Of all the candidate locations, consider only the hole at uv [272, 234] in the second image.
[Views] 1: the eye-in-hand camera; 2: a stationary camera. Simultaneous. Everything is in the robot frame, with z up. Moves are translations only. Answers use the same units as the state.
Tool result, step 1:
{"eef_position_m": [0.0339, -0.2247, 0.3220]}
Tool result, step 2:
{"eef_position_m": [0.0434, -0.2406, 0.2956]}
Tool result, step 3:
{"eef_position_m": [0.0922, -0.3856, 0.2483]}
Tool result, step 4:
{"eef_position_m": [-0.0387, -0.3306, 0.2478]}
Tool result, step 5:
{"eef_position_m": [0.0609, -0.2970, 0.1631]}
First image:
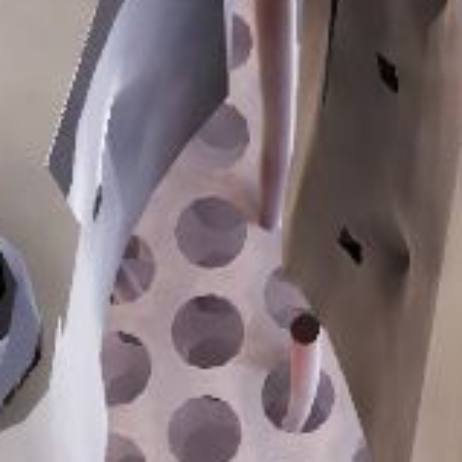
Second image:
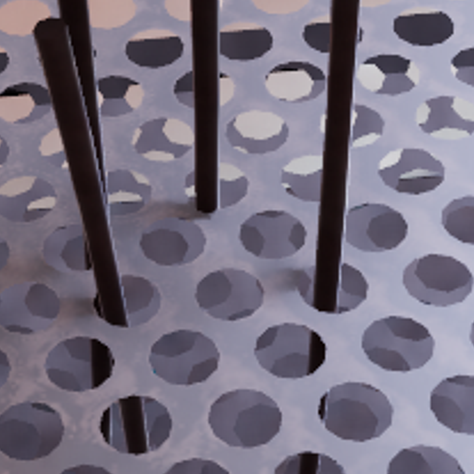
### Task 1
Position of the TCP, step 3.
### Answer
[0.0922, -0.3856, 0.2483]
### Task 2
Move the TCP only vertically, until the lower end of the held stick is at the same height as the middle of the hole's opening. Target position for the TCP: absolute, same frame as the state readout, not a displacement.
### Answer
[0.0609, -0.2970, 0.1623]
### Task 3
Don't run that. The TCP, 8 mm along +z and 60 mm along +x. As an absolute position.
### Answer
[0.1209, -0.2970, 0.1711]
